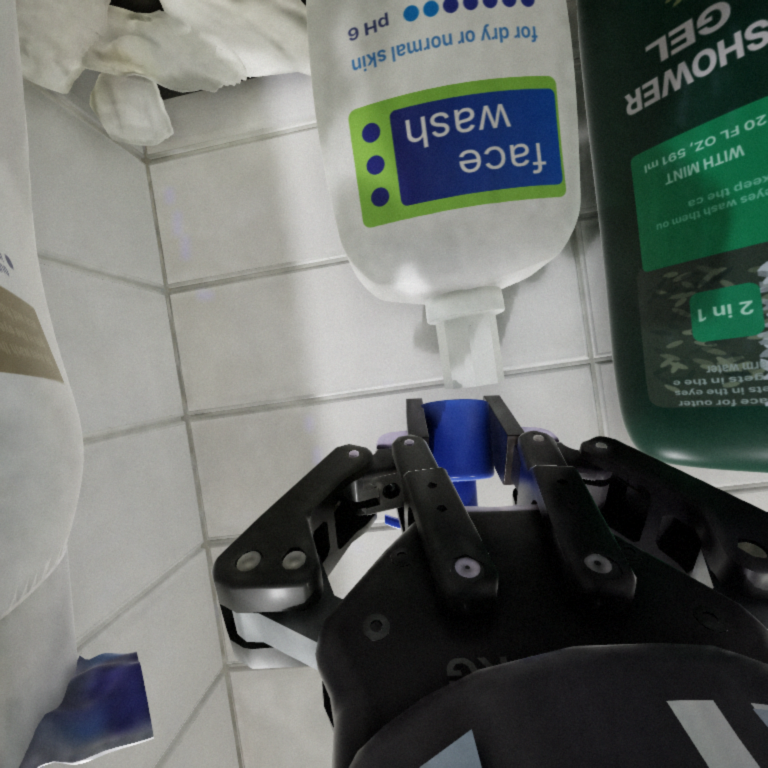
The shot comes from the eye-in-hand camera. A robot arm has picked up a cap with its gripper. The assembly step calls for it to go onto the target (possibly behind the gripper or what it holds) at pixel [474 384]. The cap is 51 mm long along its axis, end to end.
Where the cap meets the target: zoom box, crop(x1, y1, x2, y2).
crop(390, 330, 570, 510)
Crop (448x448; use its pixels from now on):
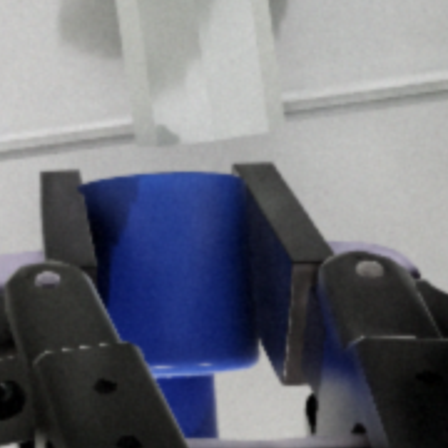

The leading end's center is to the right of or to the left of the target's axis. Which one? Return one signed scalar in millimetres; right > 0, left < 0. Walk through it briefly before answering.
Leading end at (157, 186), target at (210, 136)
Gap along the axis ≈ 7.3 mm
Pushed straight on, it lands at (151, 144)
Its miss has a component of 59.2 px left
Scale that way ≈ 5.89 px/mm
Offset = 59.2 / 5.89 = 10.1 mm
Final answer: -10.1

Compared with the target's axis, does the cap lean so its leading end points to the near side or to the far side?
Far side

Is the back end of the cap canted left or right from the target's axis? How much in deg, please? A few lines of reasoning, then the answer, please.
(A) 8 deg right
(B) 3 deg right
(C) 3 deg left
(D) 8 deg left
Leading end at (157, 186)
30 mm back along its center line: (170, 362)
If it were straight, that would be at (181, 355)
The difference has a component of 10.8 px left
At about 5.92 px/mm, that's 10.8 / 5.92 = 1.8 mm
Its back end leans asin(1.8 / 30) = 3° that way, so its leading end points right
Final answer: C

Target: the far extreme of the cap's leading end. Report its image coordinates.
(160, 197)

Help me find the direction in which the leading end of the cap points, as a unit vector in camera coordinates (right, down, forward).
[-0.03, -0.98, 0.21]

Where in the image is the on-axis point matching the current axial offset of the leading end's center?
(216, 178)

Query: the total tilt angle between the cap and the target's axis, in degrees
14 deg
